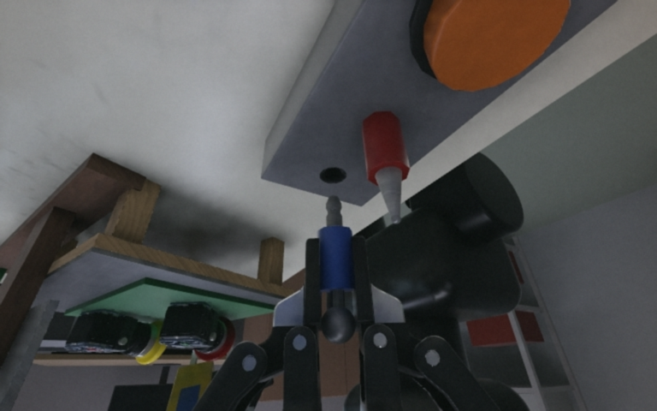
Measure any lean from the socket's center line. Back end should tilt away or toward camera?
toward

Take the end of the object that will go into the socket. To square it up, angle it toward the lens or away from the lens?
Away from the lens

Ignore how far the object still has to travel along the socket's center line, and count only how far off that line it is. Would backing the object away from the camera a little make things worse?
No

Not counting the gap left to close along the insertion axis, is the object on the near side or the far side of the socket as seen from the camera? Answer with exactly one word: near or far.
near

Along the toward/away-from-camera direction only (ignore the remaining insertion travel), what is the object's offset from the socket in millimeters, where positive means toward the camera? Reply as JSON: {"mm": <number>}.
{"mm": 5.9}
